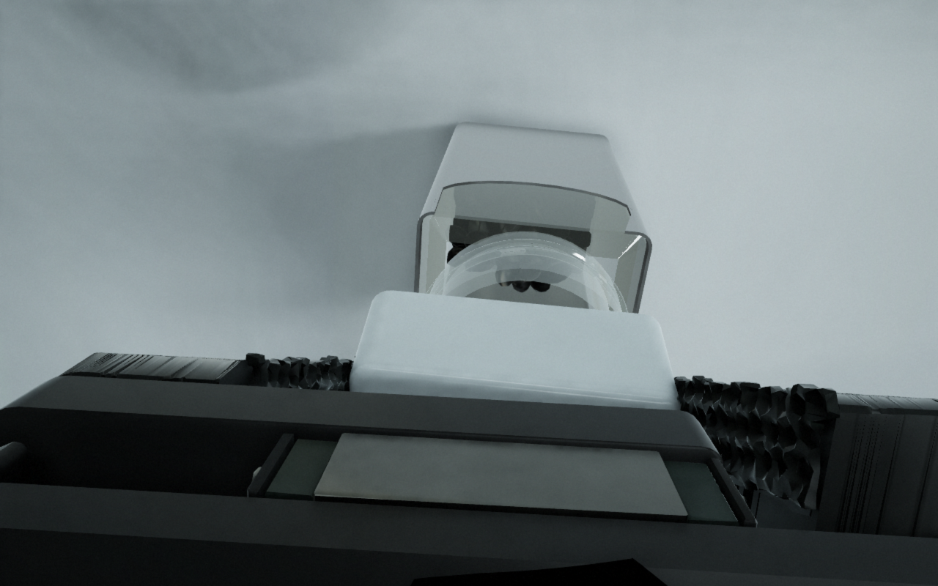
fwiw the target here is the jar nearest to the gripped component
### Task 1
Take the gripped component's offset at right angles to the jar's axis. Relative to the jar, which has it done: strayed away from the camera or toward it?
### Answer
away
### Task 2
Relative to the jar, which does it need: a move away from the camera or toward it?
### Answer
toward
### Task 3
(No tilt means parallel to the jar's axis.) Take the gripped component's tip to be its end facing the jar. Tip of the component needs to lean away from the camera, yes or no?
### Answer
Yes
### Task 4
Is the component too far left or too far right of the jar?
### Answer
left
